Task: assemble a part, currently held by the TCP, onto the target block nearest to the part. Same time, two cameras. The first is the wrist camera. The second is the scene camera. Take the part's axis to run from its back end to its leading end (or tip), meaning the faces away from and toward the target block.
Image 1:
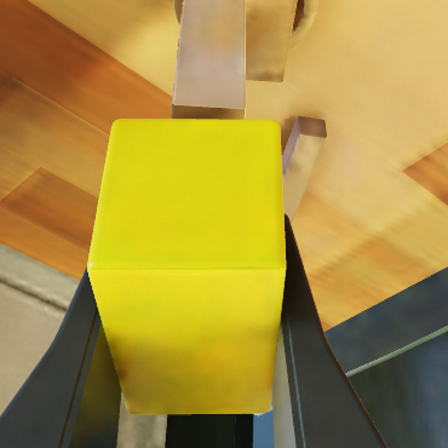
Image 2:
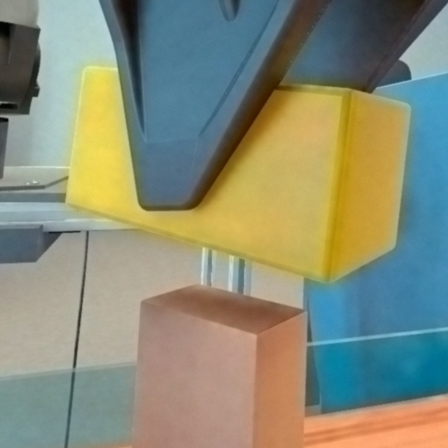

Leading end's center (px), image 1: [201, 211]
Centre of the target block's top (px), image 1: [205, 157]
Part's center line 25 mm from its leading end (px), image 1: [194, 335]
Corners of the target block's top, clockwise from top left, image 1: [171, 105], [247, 109], [235, 202], [168, 200]
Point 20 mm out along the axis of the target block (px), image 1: [201, 234]
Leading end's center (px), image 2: [227, 228]
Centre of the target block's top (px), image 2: [224, 304]
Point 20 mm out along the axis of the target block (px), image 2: [229, 198]
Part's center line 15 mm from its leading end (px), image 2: [237, 151]
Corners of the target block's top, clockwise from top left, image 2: [139, 299], [198, 282], [311, 308], [260, 333]
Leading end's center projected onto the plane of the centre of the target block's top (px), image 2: [224, 304]
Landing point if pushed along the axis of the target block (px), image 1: [204, 157]
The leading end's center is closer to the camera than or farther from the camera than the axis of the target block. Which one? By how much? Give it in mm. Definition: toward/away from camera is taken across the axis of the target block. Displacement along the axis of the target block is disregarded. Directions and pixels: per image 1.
Farther, 0.1 mm
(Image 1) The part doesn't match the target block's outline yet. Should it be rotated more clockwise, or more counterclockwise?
It should be rotated more clockwise.
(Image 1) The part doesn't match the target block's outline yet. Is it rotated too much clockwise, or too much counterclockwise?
It's rotated too much counterclockwise.
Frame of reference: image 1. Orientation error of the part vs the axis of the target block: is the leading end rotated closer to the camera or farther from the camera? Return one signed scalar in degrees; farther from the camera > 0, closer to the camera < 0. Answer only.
-6
